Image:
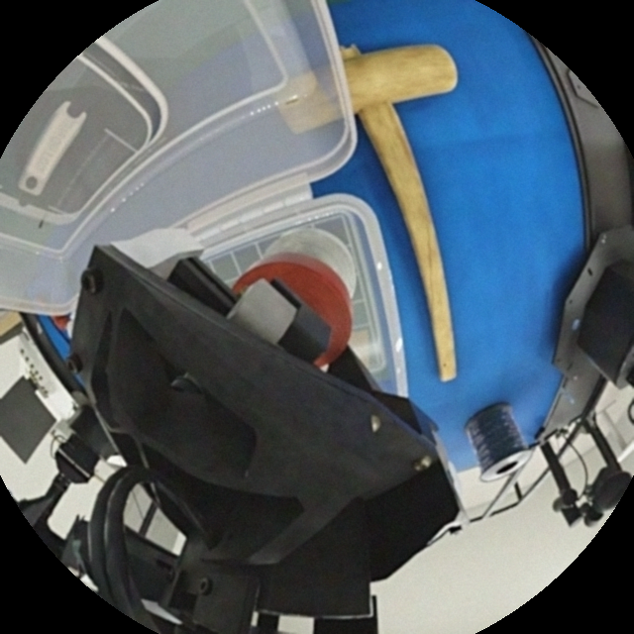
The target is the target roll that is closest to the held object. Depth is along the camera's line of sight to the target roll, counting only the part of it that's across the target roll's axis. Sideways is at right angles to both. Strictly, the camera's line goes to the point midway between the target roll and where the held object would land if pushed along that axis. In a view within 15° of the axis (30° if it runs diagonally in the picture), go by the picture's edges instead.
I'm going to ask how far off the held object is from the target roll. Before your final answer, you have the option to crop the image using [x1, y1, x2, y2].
[200, 180, 420, 400]
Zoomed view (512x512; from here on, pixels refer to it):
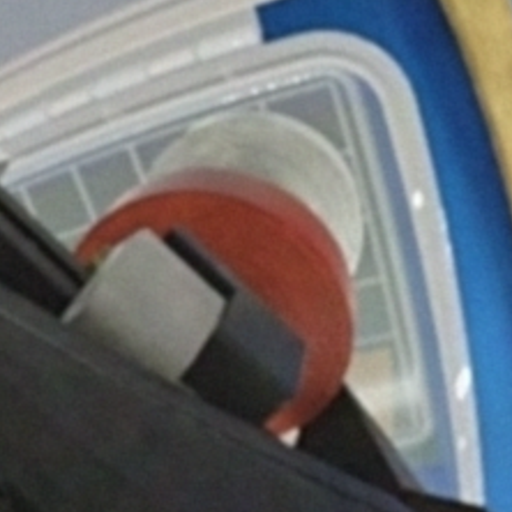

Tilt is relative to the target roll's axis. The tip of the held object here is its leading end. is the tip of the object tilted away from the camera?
no

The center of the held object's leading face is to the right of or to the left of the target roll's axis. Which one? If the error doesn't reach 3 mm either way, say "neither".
neither

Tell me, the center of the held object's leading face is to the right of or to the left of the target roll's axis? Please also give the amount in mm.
1 mm left

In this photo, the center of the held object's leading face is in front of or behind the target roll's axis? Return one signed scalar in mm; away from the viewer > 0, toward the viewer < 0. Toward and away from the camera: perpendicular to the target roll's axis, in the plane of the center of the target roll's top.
6

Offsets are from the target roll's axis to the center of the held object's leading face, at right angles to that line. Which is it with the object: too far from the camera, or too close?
Too far from the camera, 6 mm.

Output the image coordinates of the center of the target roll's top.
[245, 233]

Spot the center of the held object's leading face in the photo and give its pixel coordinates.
[215, 299]

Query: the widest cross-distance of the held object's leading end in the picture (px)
271

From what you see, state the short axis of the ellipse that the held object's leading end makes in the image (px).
231

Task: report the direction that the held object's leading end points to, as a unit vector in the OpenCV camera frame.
[0.13, -0.52, 0.84]

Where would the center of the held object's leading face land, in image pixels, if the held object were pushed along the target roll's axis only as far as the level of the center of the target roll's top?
[236, 248]
